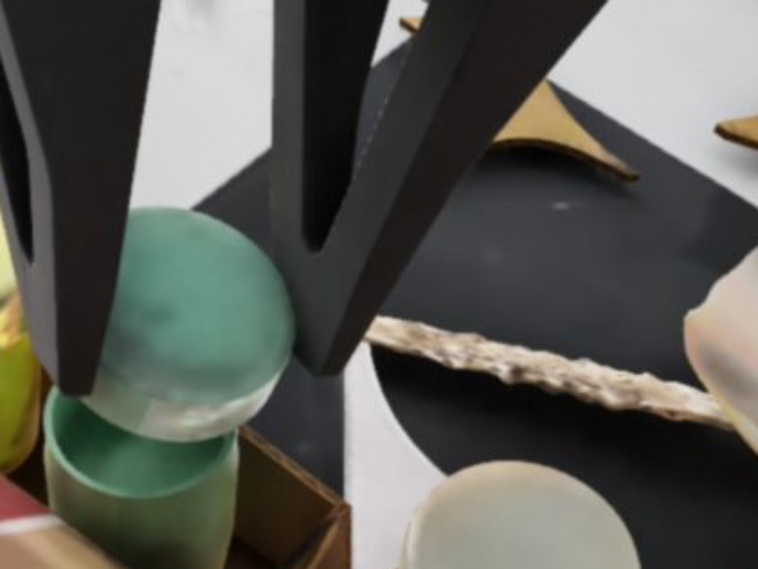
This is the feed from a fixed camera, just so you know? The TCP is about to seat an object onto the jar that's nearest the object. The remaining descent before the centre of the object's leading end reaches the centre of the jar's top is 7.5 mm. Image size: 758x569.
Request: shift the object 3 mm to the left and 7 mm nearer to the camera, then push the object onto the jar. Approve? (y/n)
No. Swing the object's back end 13.3 degrees to the left and 4.2 degrees further from the camera, pivoting on its lower end. Then make that move, and slide it straight on.
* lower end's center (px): (164, 340)
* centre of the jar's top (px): (141, 416)
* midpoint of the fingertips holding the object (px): (188, 369)
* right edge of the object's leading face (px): (277, 355)
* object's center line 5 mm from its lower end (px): (173, 319)
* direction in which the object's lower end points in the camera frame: [-0.34, 0.47, 0.81]
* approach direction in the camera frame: [-0.11, 0.54, 0.83]
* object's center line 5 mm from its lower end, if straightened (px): (164, 316)
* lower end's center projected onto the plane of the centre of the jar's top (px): (164, 374)
